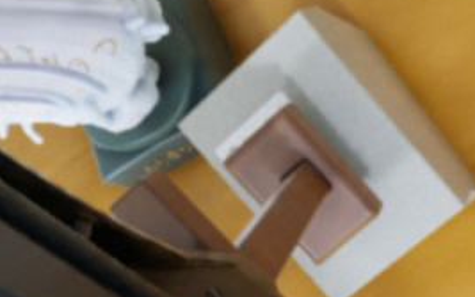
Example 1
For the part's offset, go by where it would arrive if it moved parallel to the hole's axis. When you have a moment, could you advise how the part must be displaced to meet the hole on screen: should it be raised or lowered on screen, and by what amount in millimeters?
Lowered, 6 mm
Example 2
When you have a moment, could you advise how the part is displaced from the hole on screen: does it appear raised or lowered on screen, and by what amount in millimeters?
Raised, 6 mm
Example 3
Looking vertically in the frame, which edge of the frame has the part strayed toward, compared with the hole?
The top edge
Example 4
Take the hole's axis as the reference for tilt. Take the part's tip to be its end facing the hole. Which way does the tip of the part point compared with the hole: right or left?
Left
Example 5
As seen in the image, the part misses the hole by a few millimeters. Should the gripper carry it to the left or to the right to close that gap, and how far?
To the left, 12 mm
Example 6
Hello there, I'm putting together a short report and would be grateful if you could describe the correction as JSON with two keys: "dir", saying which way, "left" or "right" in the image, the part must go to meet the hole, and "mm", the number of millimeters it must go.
{"dir": "left", "mm": 12}
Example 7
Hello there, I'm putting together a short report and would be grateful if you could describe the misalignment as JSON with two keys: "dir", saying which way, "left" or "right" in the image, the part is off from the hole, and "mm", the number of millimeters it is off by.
{"dir": "right", "mm": 12}
